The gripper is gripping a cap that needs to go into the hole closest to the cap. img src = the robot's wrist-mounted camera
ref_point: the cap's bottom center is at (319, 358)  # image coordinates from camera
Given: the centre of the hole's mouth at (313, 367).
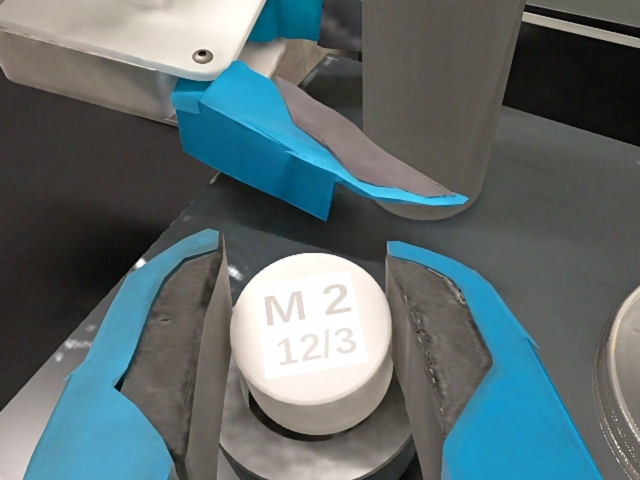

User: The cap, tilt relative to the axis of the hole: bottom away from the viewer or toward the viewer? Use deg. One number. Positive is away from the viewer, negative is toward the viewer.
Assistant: 7
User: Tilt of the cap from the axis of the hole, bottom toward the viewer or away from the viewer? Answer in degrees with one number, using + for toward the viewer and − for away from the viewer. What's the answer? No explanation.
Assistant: -7
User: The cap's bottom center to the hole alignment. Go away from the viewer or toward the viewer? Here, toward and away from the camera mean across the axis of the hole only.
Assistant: away
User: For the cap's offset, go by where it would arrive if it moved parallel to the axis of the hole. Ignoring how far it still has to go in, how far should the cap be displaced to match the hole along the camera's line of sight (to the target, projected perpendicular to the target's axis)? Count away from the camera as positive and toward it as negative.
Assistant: +2.4 mm
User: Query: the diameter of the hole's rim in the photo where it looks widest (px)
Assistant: 148
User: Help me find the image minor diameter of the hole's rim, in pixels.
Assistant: 136
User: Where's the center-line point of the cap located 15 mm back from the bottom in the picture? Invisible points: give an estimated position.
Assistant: (314, 340)
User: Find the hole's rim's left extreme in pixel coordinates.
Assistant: (240, 379)
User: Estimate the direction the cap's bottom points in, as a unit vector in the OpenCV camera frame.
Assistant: [0.08, 0.50, 0.86]
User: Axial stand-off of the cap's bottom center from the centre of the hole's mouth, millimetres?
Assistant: 10.1 mm
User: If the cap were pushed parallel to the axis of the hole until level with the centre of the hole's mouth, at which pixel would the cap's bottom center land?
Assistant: (321, 373)
